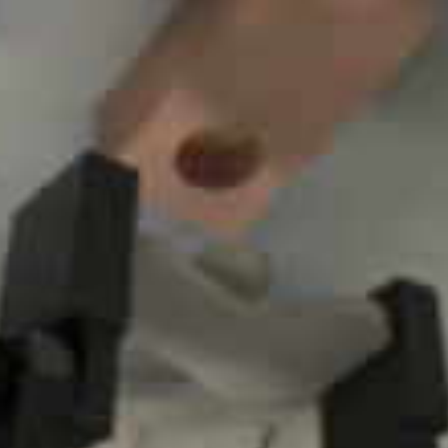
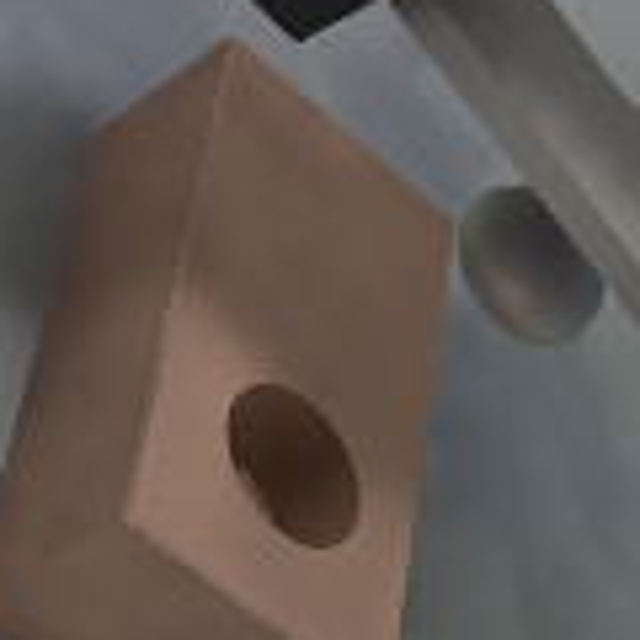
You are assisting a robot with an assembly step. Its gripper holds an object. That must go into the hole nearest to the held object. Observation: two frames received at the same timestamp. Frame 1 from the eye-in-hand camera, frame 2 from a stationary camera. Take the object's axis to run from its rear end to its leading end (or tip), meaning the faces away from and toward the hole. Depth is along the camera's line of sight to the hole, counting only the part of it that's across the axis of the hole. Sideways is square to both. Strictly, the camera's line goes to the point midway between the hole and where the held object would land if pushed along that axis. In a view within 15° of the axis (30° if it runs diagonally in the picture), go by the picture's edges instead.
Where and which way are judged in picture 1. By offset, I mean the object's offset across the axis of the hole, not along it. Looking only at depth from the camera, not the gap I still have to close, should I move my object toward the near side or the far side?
Toward the far side.
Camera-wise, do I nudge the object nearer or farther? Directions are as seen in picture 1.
farther
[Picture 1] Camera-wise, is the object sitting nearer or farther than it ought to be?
nearer
